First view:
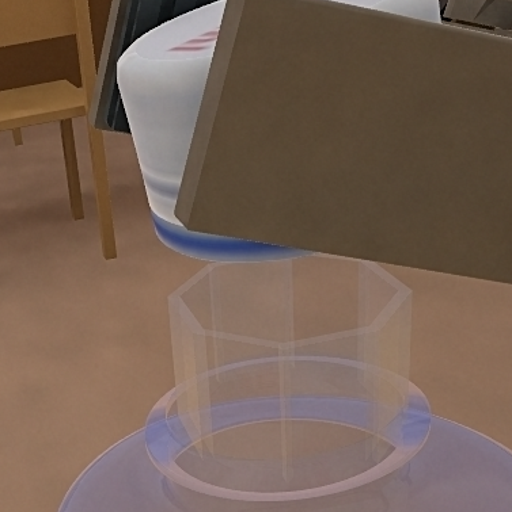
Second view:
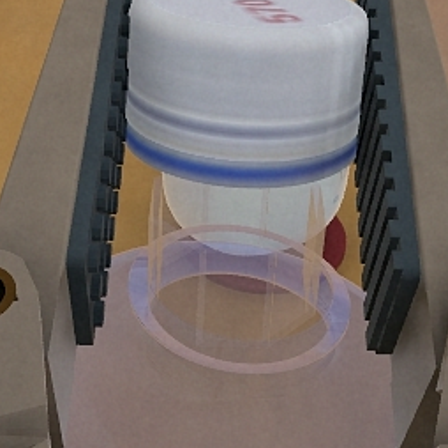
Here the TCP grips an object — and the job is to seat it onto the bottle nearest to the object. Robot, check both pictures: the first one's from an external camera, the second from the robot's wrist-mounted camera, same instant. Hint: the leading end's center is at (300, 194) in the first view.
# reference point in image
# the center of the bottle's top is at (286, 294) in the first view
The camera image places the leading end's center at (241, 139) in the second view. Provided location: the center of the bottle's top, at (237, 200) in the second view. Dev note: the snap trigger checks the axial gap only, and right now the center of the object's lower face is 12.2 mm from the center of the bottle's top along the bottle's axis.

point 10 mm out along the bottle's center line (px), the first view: (283, 215)
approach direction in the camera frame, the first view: [0.14, 0.89, 0.44]
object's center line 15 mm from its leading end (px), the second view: (248, 40)
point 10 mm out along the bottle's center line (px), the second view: (240, 145)
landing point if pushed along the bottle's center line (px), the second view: (237, 208)
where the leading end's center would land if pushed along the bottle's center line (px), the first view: (302, 290)
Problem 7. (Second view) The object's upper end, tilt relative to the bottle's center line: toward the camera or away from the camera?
away
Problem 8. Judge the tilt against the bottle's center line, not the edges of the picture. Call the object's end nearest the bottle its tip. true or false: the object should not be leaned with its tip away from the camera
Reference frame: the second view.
false
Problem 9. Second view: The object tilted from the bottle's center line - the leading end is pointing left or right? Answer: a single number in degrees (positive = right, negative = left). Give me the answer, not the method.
0
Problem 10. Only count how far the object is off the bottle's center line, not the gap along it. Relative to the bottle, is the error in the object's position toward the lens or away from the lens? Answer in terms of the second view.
Toward the lens
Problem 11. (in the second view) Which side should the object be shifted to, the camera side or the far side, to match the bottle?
The far side, 2.0 mm.
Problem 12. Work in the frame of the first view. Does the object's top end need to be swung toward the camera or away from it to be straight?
The top end needs to be swung away from the camera.
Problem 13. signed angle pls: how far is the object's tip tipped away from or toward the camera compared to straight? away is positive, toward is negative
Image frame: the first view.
+3°
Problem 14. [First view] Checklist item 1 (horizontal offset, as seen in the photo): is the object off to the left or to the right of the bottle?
Right
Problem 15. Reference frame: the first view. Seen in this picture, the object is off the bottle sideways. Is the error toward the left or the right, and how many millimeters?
Toward the right, 1.9 mm
